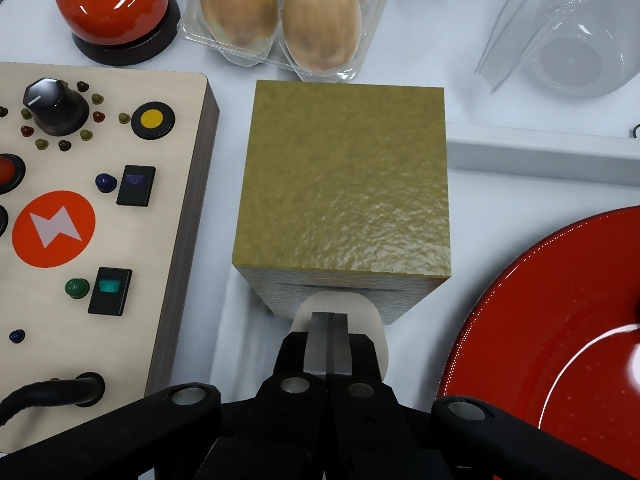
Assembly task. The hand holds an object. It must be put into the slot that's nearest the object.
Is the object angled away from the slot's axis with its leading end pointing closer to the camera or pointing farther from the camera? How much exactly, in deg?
1° farther
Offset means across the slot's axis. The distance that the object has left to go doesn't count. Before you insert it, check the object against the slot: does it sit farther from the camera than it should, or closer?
Farther
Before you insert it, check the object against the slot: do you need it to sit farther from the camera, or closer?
Closer
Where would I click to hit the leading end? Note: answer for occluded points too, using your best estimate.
[340, 292]
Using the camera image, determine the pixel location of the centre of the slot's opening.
[340, 287]
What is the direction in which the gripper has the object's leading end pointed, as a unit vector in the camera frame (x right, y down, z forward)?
[0.07, -0.94, 0.32]
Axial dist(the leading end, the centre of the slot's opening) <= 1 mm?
Yes
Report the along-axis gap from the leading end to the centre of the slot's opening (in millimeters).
0.1
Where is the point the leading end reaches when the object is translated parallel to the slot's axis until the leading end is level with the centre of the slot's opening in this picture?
[340, 291]
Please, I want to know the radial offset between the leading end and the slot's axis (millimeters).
5.8
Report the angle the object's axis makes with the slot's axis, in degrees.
1
